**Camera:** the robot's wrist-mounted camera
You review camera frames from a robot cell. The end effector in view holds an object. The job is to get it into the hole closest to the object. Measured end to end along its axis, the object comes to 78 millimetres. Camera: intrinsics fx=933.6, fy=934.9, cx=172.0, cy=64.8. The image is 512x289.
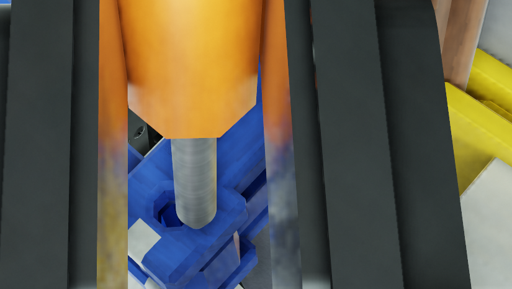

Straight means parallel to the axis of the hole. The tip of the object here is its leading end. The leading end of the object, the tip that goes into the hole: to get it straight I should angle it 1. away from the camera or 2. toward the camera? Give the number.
1

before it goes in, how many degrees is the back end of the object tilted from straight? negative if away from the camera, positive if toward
-3°

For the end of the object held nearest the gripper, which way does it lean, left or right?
right

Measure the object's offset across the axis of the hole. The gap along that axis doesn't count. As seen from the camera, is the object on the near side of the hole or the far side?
near
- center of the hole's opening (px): (171,205)
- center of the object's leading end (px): (196,220)
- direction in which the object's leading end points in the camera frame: [0.04, 0.58, 0.81]
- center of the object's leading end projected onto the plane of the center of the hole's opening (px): (202,239)
